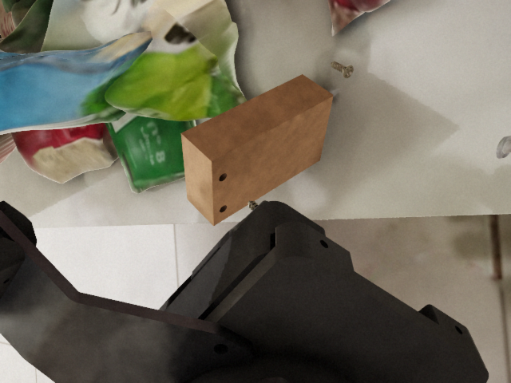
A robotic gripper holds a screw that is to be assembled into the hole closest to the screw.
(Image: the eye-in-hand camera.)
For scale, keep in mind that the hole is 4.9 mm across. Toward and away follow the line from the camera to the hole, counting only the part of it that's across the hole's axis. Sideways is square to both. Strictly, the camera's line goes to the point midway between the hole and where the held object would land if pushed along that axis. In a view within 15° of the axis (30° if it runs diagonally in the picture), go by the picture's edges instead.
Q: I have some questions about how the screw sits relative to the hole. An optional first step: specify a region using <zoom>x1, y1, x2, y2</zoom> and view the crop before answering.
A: <zoom>200, 150, 300, 250</zoom>
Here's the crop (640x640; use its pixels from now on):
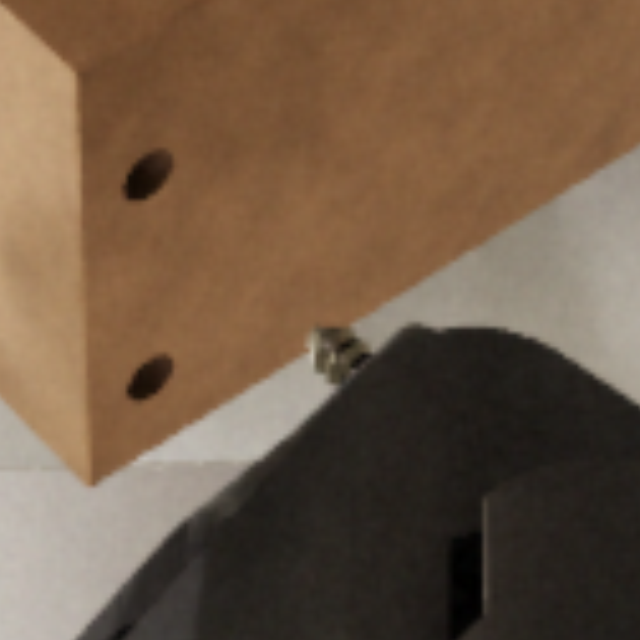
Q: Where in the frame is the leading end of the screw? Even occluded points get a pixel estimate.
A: [315, 333]
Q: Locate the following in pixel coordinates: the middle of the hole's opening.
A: [148, 175]
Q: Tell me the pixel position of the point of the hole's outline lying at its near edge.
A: [135, 163]
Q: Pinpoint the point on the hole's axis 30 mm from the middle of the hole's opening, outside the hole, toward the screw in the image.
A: [402, 413]
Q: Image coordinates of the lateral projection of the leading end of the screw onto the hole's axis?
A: [335, 349]
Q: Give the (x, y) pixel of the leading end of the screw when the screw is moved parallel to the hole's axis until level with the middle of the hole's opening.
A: [126, 156]
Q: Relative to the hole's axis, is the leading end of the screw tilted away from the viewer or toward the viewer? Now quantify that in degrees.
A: 3° toward
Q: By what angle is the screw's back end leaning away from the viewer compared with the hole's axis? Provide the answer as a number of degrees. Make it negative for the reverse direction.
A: 3
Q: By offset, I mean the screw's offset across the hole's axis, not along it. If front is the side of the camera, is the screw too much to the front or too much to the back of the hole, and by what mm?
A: Too much to the front, 4 mm.
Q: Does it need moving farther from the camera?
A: Yes.
